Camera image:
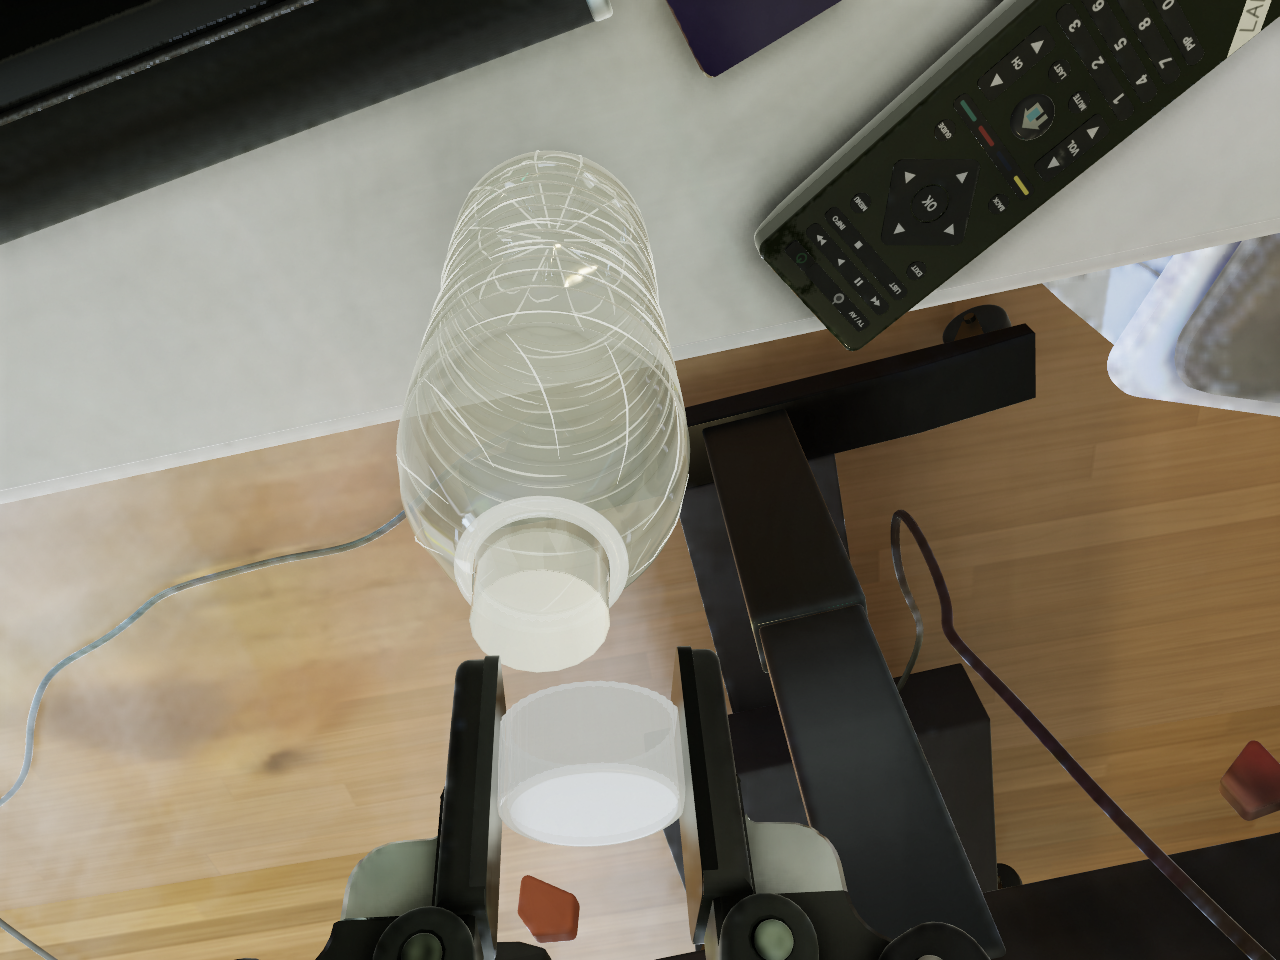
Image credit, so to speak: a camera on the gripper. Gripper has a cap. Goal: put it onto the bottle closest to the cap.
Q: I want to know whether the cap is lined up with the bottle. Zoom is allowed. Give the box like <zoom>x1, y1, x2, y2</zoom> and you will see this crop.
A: <zoom>440, 450, 880, 890</zoom>
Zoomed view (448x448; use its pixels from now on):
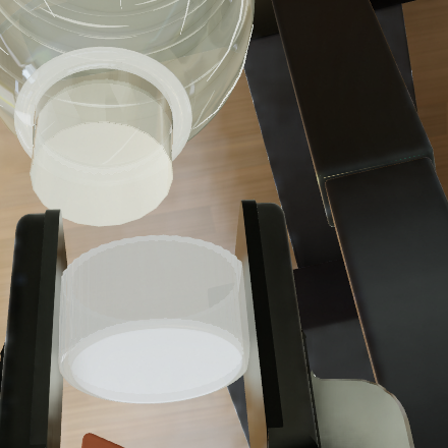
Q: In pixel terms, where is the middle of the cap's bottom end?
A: x=153, y=283
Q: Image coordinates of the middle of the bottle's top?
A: x=102, y=176
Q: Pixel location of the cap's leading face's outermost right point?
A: x=247, y=280
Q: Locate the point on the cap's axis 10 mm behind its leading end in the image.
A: x=155, y=344
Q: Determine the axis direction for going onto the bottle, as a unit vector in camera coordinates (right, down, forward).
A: [-0.07, -0.57, 0.82]
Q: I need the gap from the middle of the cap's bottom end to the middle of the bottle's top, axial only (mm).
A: 18.9
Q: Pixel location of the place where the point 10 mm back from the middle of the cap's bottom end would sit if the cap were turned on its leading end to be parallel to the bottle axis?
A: x=155, y=336
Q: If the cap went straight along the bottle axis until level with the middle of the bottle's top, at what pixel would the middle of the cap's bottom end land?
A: x=151, y=196
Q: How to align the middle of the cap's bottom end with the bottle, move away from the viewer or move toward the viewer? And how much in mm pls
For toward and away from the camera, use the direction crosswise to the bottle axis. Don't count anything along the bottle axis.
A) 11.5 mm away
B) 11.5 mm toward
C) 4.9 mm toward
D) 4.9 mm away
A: C
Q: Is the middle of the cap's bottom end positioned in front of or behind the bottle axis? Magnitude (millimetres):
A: 4.9 mm behind
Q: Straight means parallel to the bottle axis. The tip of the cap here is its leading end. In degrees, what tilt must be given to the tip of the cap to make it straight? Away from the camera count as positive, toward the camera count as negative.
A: +12°
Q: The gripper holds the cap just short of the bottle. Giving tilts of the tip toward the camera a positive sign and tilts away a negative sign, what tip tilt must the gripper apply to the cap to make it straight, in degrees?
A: -12°
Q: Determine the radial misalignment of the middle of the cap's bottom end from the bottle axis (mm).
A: 9.7
